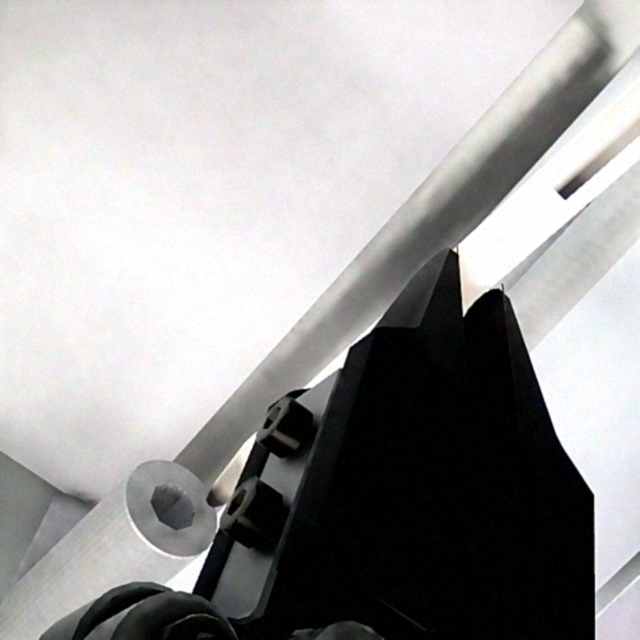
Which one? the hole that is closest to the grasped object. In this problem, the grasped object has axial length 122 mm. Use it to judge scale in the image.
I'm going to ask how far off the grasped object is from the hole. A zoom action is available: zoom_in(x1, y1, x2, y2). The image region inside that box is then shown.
zoom_in(100, 440, 300, 640)
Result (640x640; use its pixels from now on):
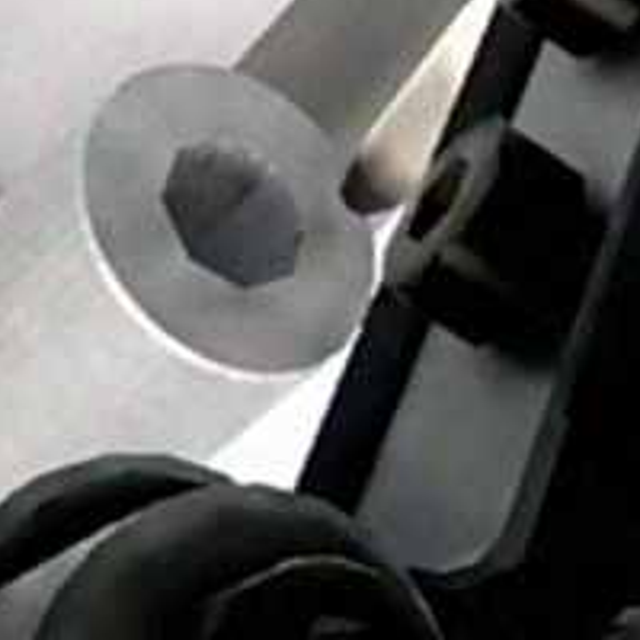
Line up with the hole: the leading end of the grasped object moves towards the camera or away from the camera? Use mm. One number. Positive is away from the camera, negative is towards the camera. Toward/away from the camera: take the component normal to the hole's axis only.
-6.9
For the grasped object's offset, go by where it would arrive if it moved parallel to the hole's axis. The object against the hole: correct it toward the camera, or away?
toward the camera
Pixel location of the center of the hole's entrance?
[235, 212]
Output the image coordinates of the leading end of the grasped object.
[358, 196]
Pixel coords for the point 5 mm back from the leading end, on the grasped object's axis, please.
[407, 152]
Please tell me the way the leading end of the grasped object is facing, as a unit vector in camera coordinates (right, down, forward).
[-0.64, 0.63, 0.44]
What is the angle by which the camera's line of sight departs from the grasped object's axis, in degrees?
47.6°
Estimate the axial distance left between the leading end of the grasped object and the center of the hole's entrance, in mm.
1.4 mm
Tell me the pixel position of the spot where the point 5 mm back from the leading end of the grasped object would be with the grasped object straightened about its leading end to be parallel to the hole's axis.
[408, 153]
